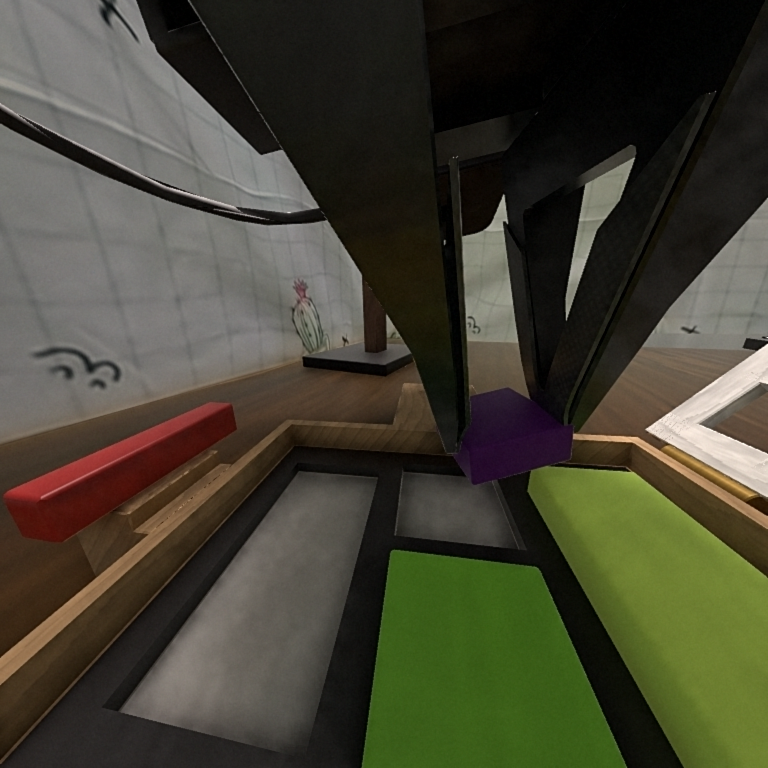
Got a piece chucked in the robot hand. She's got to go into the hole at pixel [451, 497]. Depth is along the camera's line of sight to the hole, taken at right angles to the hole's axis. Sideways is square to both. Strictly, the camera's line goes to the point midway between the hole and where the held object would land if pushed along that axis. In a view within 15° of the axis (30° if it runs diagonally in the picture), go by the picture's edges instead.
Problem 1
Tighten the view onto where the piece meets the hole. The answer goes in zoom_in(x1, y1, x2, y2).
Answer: zoom_in(300, 350, 680, 730)
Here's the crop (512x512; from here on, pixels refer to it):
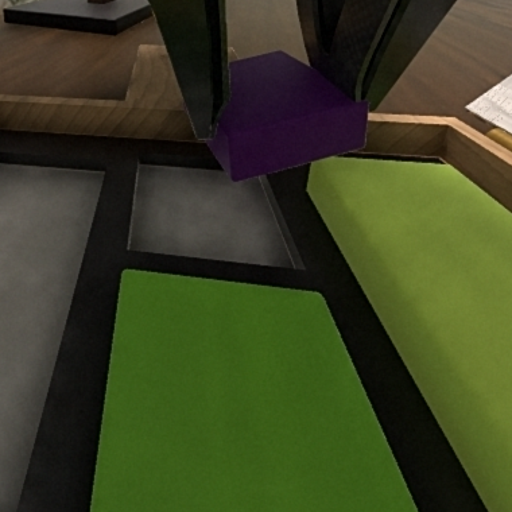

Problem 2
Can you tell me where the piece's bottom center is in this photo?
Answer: [261, 127]

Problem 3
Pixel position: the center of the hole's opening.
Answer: [204, 198]

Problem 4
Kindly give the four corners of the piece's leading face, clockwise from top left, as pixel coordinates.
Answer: [183, 111], [281, 86], [367, 149], [233, 185]

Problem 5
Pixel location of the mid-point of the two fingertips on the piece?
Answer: [263, 100]

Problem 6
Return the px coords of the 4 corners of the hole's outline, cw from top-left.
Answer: [138, 152], [259, 160], [306, 270], [126, 250]

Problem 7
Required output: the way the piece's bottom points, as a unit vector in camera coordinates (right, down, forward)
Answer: [0.18, 0.92, 0.35]

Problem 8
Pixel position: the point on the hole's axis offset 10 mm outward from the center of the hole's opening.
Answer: [207, 157]

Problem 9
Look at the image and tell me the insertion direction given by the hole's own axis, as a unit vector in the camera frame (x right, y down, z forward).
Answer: [0.02, 0.96, 0.29]

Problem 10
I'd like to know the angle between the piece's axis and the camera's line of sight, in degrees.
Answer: 54.3°

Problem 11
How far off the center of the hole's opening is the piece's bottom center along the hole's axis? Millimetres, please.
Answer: 11.7 mm

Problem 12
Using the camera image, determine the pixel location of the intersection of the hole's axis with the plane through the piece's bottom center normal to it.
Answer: [207, 150]

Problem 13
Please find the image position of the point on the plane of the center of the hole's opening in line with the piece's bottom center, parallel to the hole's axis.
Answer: [256, 171]

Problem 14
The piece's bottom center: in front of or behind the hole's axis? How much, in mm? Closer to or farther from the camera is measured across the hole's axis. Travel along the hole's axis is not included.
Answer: behind, 13.4 mm

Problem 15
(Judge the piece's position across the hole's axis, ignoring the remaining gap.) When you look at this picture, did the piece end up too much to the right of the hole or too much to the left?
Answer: right

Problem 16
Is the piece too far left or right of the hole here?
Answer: right

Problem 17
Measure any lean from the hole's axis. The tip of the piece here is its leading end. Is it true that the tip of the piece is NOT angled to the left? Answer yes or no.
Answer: yes

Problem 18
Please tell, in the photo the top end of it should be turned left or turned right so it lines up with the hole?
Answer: right

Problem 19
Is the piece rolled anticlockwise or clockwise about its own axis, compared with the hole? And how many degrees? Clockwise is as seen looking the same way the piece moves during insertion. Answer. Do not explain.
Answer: anticlockwise, 16.5°

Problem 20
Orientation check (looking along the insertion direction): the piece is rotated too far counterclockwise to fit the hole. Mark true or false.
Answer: True

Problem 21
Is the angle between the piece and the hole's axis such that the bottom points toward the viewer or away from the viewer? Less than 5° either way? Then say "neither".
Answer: away
